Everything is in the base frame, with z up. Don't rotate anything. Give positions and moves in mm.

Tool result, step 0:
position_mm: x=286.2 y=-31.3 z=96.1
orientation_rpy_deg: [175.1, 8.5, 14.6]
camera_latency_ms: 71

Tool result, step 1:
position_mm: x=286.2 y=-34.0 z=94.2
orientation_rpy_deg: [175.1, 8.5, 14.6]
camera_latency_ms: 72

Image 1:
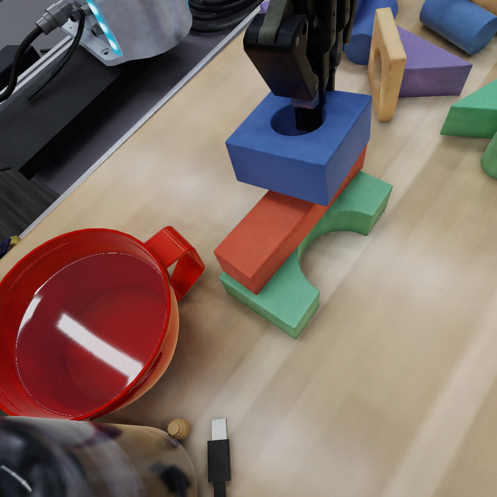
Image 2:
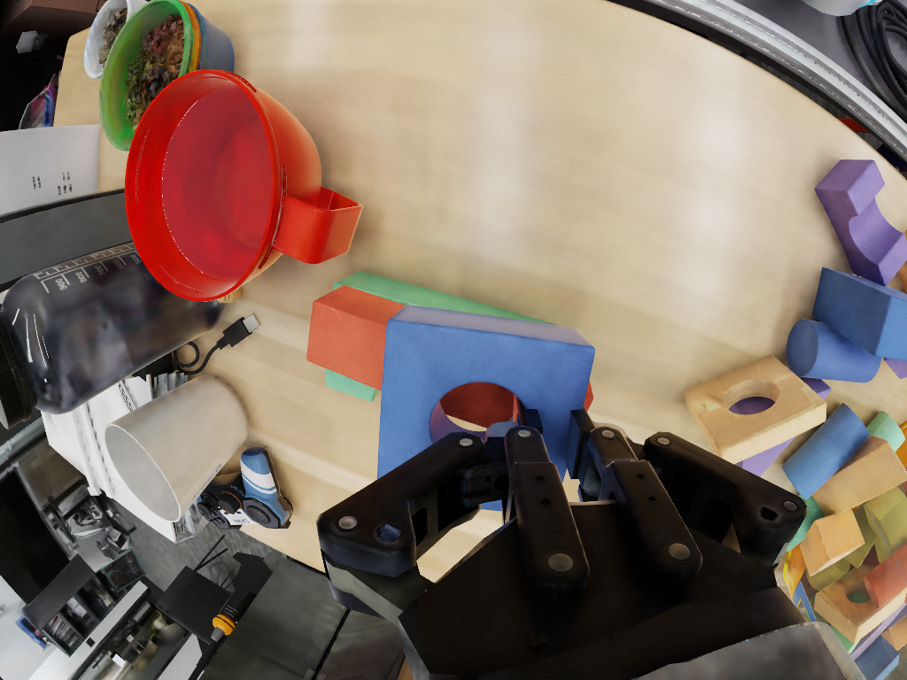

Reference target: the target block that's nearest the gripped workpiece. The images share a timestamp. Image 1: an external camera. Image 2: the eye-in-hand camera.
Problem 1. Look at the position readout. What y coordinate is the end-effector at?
-34.0
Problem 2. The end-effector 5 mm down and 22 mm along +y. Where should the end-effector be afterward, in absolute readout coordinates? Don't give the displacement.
x=286.2 y=-12.0 z=89.2
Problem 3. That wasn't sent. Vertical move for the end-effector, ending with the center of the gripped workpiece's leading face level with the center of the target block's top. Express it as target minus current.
x=0.0 y=0.0 z=-11.4
